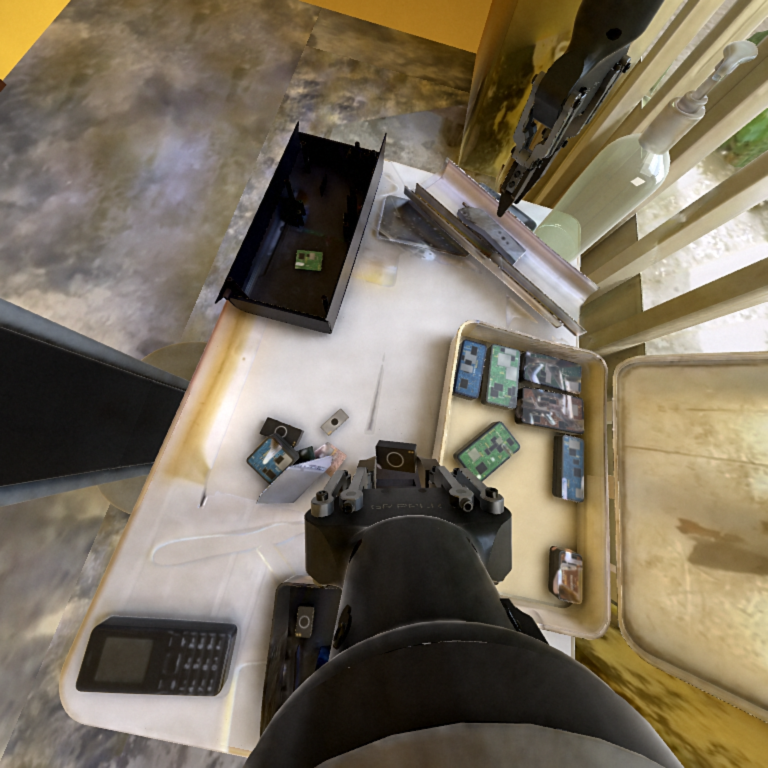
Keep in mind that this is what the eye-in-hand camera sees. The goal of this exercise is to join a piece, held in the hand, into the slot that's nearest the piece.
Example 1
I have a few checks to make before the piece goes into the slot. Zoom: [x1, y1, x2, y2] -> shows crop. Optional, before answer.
[340, 410, 440, 510]
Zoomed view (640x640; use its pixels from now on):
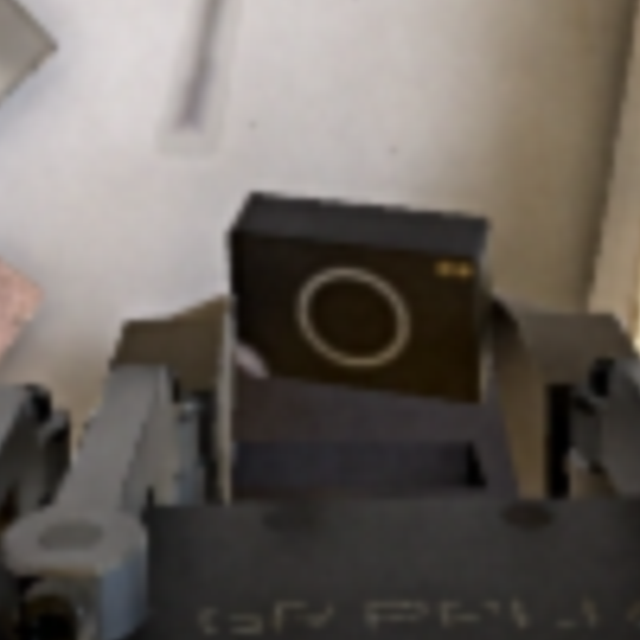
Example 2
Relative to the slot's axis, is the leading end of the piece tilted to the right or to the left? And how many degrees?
right, 5°
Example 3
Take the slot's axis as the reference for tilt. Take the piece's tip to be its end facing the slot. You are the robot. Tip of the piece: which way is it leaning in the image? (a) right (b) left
a
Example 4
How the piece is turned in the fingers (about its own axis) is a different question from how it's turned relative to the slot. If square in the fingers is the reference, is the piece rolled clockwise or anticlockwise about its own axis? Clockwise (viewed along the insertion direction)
clockwise
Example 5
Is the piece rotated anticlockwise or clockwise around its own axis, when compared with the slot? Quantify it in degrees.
clockwise, 19°
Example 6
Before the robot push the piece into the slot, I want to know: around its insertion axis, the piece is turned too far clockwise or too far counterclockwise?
Too far clockwise
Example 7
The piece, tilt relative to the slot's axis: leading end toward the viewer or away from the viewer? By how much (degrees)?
away, 8°
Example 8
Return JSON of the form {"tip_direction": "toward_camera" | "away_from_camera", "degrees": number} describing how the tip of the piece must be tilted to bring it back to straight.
{"tip_direction": "toward_camera", "degrees": 8}
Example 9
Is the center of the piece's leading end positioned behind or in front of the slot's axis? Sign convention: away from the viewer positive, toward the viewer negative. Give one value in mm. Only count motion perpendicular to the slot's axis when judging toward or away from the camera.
0
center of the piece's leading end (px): (363, 366)
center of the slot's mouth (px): (356, 464)
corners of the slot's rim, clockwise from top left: (230, 441), (472, 443), (487, 489), (232, 487)
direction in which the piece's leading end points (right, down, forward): [0.05, 0.95, 0.32]
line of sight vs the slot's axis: 57°
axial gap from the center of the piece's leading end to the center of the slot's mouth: 16 mm
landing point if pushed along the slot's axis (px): (357, 465)
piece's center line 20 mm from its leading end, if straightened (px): (371, 237)
